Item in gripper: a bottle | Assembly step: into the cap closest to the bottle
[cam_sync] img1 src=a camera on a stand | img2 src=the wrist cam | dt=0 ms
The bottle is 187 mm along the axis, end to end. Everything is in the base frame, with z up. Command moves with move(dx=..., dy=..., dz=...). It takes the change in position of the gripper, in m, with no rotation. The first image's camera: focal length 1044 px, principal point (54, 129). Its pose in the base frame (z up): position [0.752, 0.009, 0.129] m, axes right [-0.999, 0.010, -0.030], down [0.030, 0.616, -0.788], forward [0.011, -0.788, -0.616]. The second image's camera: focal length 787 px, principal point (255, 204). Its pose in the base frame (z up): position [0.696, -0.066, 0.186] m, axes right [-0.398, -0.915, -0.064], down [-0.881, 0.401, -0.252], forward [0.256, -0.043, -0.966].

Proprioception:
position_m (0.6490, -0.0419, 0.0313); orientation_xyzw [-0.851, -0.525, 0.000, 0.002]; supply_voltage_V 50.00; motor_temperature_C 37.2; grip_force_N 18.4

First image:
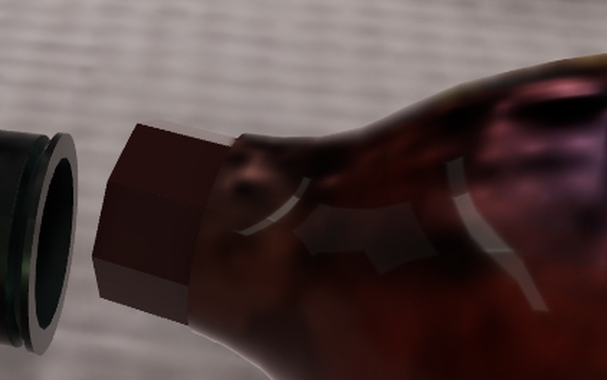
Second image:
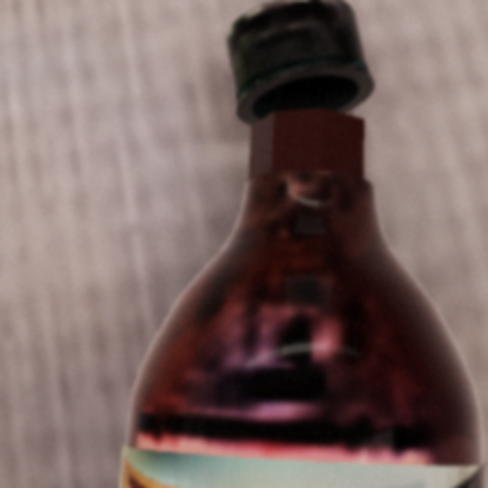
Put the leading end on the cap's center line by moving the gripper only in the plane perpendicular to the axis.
move(dx=-0.0002, dy=-0.0006, dz=-0.0087)

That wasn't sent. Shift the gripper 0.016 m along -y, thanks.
move(dx=0.0000, dy=-0.0160, dz=0.0000)

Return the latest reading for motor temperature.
37.2 C
